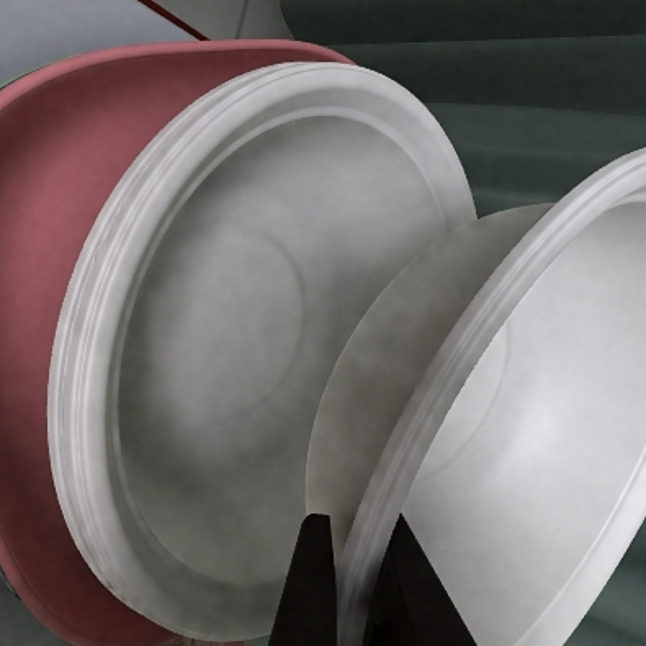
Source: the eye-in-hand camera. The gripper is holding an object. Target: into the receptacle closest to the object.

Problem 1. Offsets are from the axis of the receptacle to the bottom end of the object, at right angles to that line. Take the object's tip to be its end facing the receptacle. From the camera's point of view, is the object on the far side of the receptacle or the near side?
The far side
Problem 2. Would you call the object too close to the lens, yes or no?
No
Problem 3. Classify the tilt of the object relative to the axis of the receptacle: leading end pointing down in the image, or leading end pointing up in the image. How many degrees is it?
up, 12.2°
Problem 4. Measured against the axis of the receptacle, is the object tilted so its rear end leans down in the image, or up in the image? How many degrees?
down, 12.2°
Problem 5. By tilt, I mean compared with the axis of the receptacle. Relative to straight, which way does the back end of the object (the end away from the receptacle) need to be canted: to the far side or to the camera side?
Far side
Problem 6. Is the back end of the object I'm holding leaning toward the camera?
Yes.
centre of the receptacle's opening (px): (355, 359)
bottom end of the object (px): (438, 387)
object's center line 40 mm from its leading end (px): (573, 466)
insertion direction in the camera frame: [-0.86, -0.19, 0.48]
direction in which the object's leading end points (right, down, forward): [-0.74, -0.36, 0.56]
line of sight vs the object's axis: 57.9°
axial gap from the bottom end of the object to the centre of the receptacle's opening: 1.84 cm
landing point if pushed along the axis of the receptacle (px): (380, 371)
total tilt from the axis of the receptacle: 13.2°
